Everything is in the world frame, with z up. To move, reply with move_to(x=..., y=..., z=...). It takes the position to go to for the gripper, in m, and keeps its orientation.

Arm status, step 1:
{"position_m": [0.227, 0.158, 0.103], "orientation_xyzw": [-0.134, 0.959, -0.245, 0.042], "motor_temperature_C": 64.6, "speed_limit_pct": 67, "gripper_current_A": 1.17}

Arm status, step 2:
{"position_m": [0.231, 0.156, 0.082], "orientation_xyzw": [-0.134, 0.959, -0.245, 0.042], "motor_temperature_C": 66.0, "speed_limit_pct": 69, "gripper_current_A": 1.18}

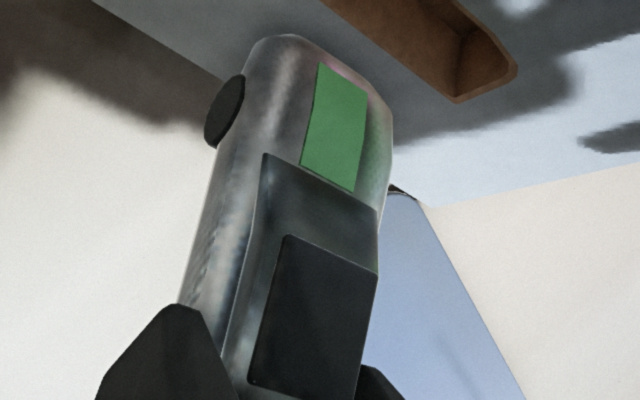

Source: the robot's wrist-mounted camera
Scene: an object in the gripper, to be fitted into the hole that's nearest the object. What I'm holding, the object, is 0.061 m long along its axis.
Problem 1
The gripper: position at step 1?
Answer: [0.227, 0.158, 0.103]

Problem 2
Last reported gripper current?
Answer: 1.18 A
